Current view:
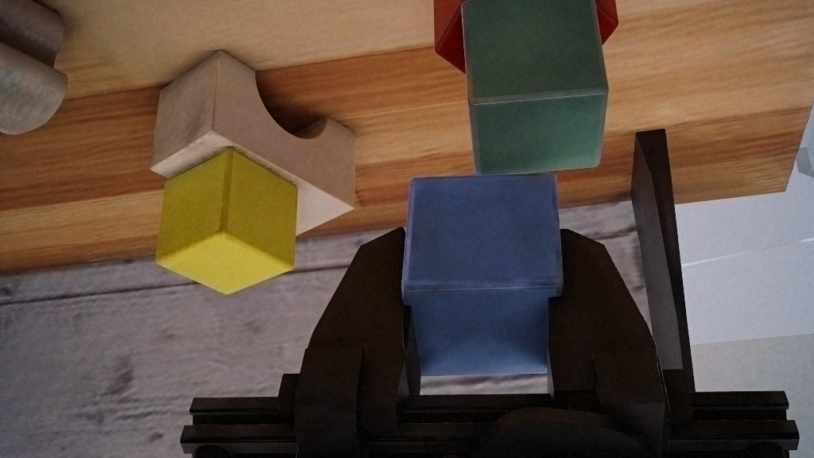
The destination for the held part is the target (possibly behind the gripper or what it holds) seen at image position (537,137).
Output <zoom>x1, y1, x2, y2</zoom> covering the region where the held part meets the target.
<zoom>290, 0, 730, 440</zoom>
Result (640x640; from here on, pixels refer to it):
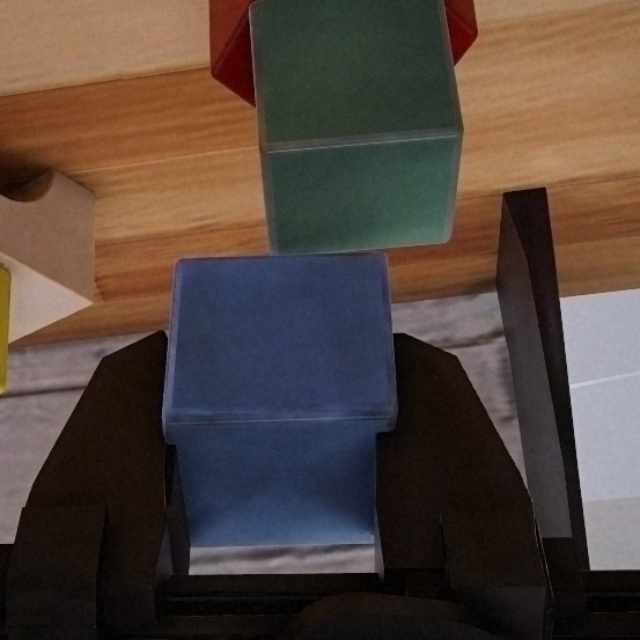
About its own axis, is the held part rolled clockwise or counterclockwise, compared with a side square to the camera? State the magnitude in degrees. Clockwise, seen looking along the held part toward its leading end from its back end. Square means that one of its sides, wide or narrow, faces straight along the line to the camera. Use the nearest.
clockwise, 4°
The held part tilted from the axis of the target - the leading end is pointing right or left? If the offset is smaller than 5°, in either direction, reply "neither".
neither
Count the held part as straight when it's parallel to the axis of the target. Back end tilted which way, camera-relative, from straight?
Toward the camera.
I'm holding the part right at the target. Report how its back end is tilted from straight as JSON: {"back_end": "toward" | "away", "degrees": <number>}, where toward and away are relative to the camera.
{"back_end": "toward", "degrees": 14}
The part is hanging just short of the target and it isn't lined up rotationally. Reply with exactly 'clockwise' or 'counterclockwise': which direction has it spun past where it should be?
clockwise
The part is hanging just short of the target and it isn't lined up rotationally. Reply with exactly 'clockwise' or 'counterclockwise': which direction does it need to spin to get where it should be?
counterclockwise
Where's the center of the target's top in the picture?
(360, 200)
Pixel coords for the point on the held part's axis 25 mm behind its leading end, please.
(289, 461)
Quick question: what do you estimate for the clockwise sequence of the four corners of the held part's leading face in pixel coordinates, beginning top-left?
(173, 253), (387, 246), (373, 386), (181, 391)
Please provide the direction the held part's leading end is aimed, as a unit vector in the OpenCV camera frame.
[0.00, -0.73, 0.68]
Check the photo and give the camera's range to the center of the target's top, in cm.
21.0 cm
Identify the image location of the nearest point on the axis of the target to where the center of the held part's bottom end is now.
(372, 314)
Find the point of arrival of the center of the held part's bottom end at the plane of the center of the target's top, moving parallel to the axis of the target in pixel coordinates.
(270, 209)
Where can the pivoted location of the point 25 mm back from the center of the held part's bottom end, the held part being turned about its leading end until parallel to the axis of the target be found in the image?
(290, 484)
